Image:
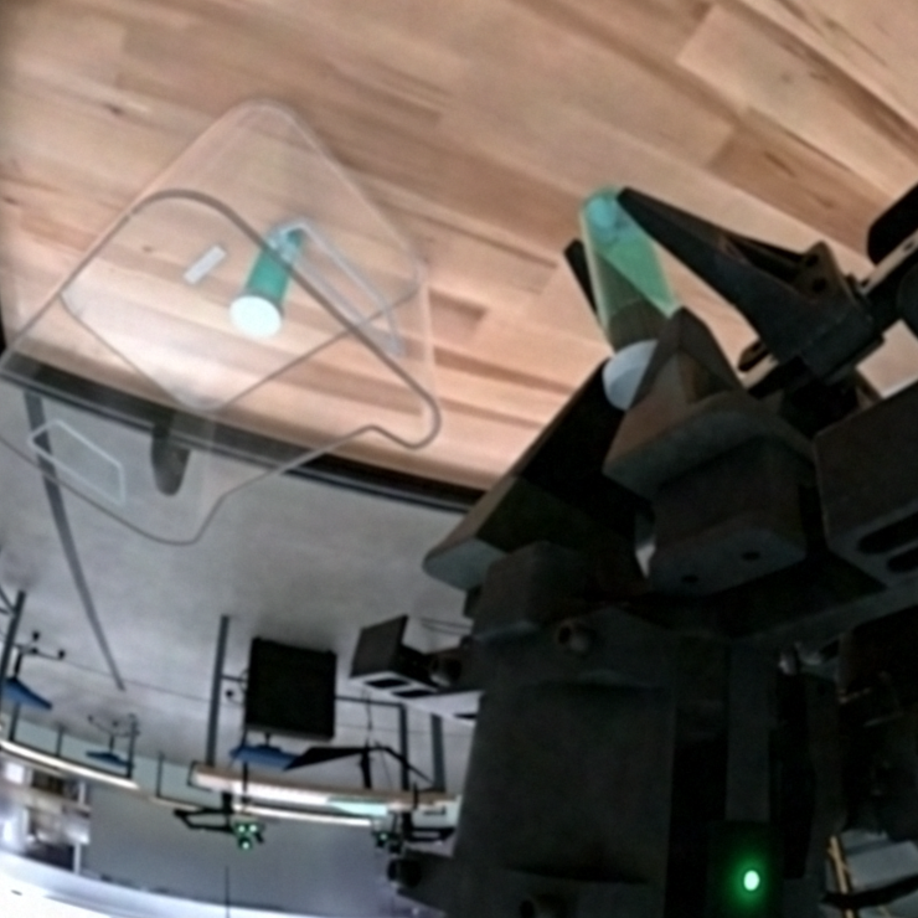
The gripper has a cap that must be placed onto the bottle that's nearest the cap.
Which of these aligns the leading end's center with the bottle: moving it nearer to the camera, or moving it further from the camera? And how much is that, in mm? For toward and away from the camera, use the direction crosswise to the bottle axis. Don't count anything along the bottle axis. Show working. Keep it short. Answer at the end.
Leading end at (651, 368), bottle at (642, 327)
Gap along the axis ≈ 13.5 mm
Pushed straight on, it lands at (642, 333)
Its miss has a component of 6.1 px further from the camera
Scale that way ≈ 2.44 px/mm
Offset = 6.1 / 2.44 = 2.5 mm
=> Nearer, 2.5 mm
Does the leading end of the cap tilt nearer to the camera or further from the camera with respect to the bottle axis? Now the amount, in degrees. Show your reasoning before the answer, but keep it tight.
Leading end at (651, 368)
10 mm back along its center line: (657, 399)
If it were straight, that would be at (658, 395)
The difference has a component of 3.2 px further from the camera
At about 2.34 px/mm, that's 3.2 / 2.34 = 1.4 mm
Its back end leans asin(1.4 / 10) = 8° that way, so its leading end points nearer to the camera
=> Nearer, 8°
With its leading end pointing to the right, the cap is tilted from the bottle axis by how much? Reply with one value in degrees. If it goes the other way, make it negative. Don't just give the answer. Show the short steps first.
Leading end at (651, 368)
10 mm back along its center line: (657, 399)
If it were straight, that would be at (658, 395)
The difference has a component of 2.6 px to the left
At about 3.78 px/mm, that's 2.6 / 3.78 = 0.7 mm
Its back end leans asin(0.7 / 10) = 4° that way, so its leading end points to the right
=> 4
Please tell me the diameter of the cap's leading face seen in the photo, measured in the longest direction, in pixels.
96 px
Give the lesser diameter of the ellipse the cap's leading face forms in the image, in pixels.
52 px
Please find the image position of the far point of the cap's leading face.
(658, 391)
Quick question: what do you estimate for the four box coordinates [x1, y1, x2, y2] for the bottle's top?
[603, 297, 681, 355]
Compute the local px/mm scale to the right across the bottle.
3.5
